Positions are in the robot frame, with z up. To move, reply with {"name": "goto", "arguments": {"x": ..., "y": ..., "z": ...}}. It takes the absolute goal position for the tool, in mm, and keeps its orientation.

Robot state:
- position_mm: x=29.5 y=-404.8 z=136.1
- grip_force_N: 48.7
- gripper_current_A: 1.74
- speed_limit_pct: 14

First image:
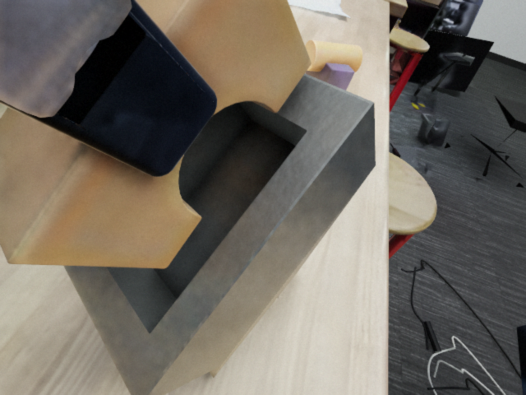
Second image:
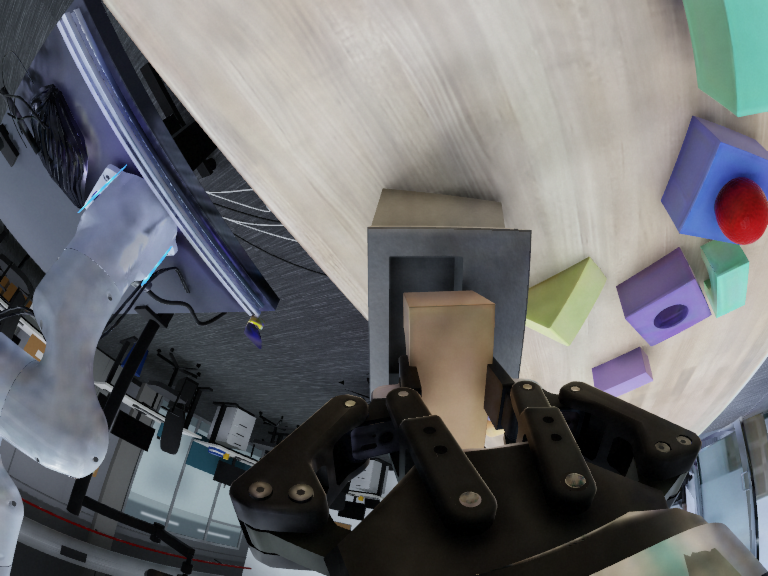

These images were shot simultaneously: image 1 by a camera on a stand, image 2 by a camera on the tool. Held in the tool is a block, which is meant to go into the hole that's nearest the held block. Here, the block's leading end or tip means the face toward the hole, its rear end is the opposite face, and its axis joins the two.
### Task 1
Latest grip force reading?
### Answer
48.7 N
